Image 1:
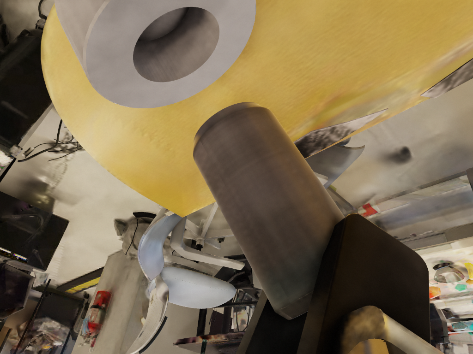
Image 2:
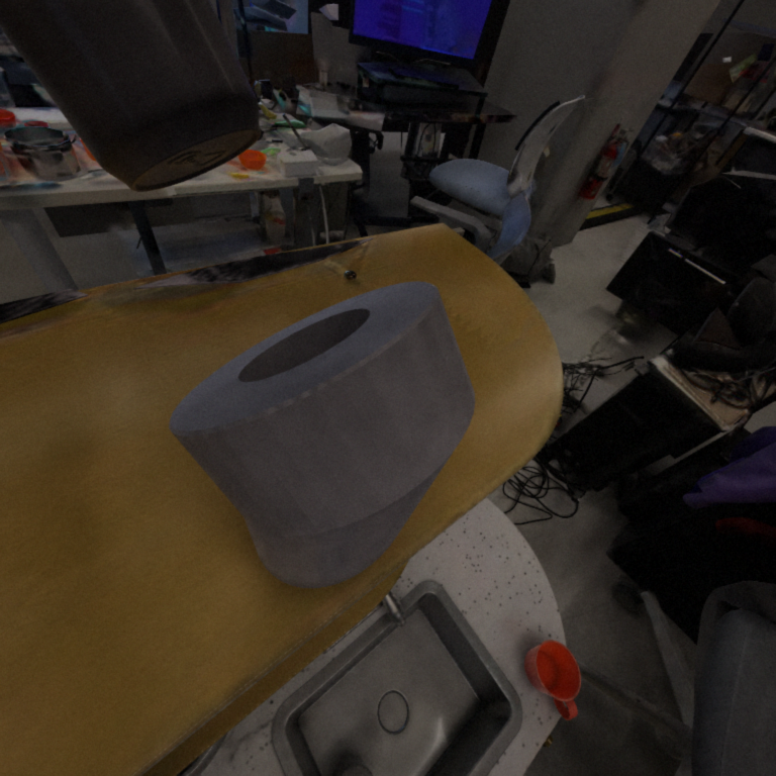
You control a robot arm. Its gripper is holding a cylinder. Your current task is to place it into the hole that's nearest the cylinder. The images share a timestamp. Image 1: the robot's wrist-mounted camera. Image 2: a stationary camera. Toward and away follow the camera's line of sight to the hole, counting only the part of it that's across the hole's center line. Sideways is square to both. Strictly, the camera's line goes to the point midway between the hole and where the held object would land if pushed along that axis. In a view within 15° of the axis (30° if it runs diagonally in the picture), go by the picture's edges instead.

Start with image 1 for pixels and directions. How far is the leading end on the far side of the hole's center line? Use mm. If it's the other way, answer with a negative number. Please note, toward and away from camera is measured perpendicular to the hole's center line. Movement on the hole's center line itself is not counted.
-2.2
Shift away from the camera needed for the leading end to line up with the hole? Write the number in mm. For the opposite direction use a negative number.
2.2
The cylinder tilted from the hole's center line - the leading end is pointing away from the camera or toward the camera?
away
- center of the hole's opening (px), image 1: (178, 48)
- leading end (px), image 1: (229, 129)
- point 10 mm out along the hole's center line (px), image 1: (191, 70)
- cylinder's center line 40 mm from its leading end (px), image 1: (299, 245)
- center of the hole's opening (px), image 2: (304, 341)
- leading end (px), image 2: (199, 162)
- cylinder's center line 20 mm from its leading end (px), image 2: (109, 9)
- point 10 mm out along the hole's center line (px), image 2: (281, 300)
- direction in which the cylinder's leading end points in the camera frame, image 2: [0.38, 0.78, 0.50]
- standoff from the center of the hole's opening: 36.3 mm
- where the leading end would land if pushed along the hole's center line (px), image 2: (302, 345)
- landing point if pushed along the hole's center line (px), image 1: (176, 44)
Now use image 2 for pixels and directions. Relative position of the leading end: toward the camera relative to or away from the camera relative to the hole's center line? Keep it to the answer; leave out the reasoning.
toward
